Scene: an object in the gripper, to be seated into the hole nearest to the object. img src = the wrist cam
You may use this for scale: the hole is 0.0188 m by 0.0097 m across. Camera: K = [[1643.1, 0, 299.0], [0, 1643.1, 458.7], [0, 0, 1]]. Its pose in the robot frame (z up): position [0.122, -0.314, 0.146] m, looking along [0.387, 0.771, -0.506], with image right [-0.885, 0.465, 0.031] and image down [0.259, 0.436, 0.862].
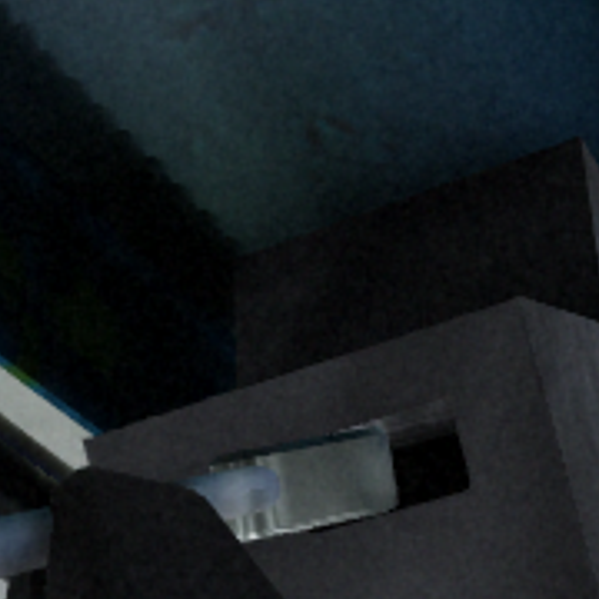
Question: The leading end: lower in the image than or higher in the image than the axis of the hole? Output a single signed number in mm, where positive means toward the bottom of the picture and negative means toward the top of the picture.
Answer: 0.4
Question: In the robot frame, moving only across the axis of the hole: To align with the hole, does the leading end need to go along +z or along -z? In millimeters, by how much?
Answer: -z, 0.3 mm
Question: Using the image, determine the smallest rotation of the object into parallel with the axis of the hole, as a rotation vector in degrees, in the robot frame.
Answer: [4, -3, -7]
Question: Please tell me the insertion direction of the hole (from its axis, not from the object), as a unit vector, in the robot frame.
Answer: [0.00, 0.89, -0.45]
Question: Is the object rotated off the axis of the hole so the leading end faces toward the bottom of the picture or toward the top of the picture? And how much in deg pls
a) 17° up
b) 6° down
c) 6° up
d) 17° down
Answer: c
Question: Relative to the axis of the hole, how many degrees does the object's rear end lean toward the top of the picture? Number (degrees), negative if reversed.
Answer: -6
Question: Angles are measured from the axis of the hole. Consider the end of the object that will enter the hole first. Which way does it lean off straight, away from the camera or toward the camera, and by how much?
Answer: Toward the camera, 6°
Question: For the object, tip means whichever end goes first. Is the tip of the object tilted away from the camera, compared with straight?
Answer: No
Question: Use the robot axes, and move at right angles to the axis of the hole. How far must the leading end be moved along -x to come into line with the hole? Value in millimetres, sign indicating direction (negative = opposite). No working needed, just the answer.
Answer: 0.2
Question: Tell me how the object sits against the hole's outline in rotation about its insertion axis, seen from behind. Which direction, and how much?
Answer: Clockwise, 7 degrees
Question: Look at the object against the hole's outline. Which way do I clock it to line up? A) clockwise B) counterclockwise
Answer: B
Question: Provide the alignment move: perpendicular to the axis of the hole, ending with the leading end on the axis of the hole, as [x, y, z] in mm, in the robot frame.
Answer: [-0.2, -0.2, -0.3]
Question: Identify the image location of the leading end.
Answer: (346, 472)
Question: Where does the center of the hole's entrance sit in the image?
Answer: (377, 467)
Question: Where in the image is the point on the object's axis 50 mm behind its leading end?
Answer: (26, 546)
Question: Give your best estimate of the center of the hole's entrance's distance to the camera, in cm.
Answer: 17.1 cm
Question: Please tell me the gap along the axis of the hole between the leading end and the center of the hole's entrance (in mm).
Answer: 8.4 mm
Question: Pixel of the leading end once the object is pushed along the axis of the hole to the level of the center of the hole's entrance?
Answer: (376, 471)
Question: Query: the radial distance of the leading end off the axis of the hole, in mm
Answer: 0.4 mm
